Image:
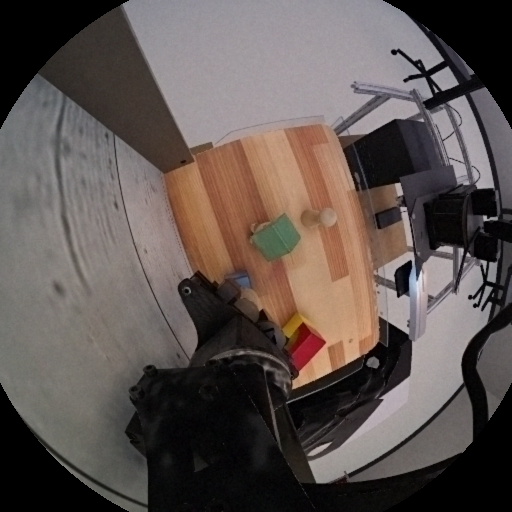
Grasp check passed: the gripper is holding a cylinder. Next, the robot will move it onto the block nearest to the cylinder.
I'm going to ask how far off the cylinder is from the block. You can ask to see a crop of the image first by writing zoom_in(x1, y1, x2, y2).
zoom_in(200, 250, 300, 350)
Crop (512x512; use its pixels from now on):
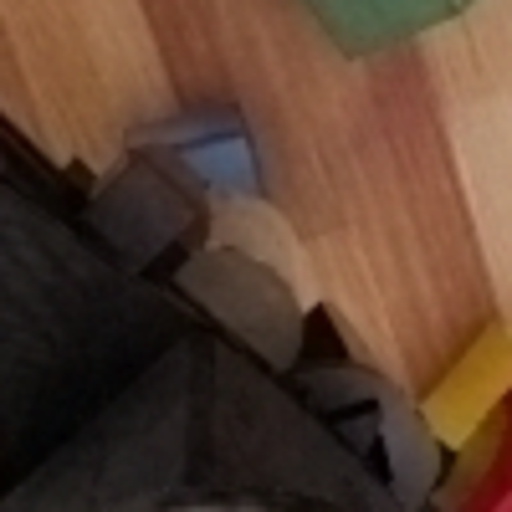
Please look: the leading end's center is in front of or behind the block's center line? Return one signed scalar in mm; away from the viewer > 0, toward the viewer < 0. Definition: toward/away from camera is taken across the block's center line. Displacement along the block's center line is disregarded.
0.8
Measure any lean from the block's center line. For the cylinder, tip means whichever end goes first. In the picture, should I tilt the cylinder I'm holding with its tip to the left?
Yes
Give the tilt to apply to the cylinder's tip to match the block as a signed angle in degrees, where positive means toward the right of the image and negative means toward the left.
-8°
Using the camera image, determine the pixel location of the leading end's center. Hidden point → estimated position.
[222, 260]
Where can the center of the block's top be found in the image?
[202, 209]
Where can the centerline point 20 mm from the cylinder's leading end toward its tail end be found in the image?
[215, 305]
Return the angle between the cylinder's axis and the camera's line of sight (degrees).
23°
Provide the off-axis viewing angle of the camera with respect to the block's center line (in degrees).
19°
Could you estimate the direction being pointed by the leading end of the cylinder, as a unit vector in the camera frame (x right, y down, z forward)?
[0.00, -0.16, 0.99]
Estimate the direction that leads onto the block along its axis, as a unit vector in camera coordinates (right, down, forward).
[-0.14, -0.15, 0.98]
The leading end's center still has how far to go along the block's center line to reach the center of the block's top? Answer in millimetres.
Hard to tell from this far: roughly 11 to 33 mm. A closer look would help.
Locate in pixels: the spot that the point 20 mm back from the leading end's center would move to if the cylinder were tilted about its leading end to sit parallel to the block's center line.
[231, 303]
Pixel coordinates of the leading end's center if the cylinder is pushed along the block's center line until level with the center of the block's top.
[212, 211]
